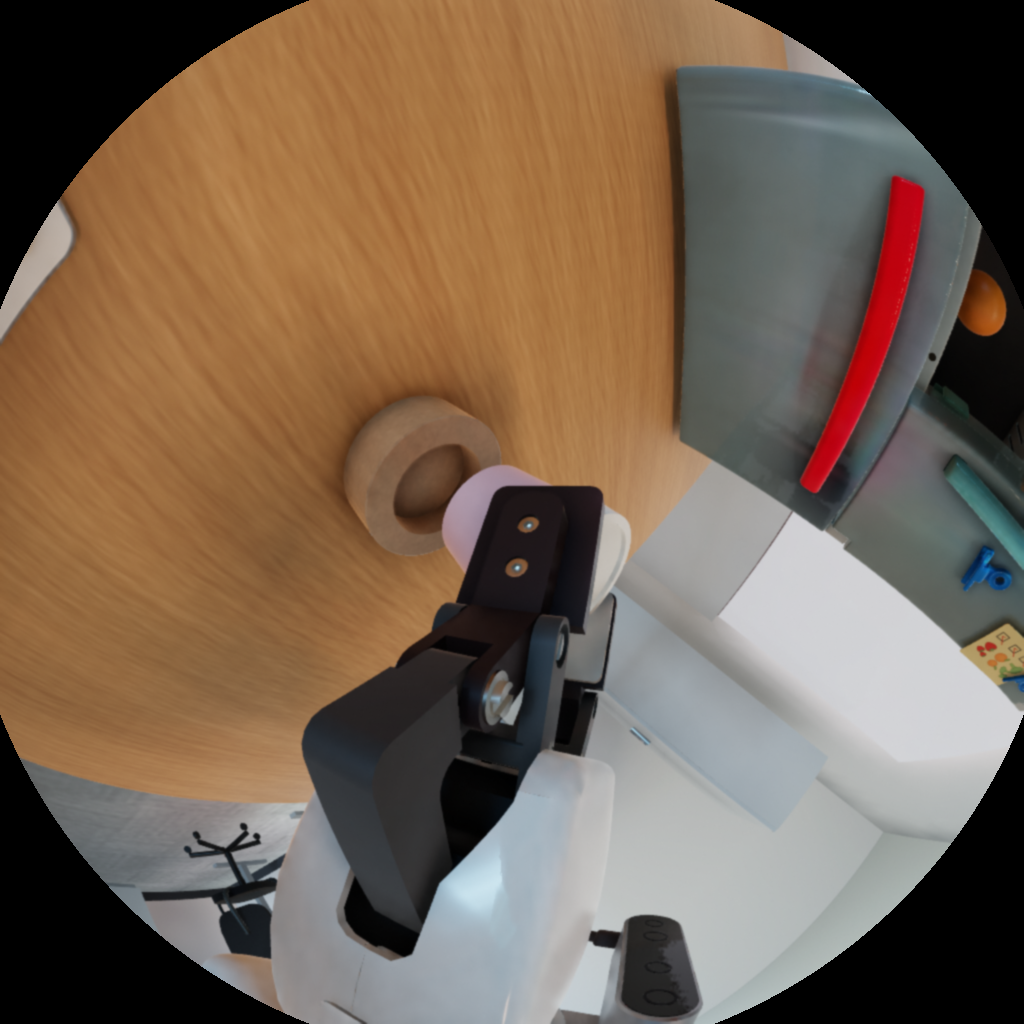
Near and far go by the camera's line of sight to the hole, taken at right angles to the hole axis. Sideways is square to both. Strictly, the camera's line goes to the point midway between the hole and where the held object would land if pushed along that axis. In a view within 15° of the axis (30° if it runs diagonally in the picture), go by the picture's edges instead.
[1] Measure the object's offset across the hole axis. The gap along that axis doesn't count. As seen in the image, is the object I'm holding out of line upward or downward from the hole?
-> upward

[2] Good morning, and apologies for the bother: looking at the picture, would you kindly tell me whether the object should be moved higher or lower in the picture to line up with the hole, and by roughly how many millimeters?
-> Lower, by 6.8 mm

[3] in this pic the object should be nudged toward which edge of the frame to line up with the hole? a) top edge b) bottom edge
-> b

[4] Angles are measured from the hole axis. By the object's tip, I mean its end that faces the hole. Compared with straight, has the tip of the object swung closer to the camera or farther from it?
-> farther

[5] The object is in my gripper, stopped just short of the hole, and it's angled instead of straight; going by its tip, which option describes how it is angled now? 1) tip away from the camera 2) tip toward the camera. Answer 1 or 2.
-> 1
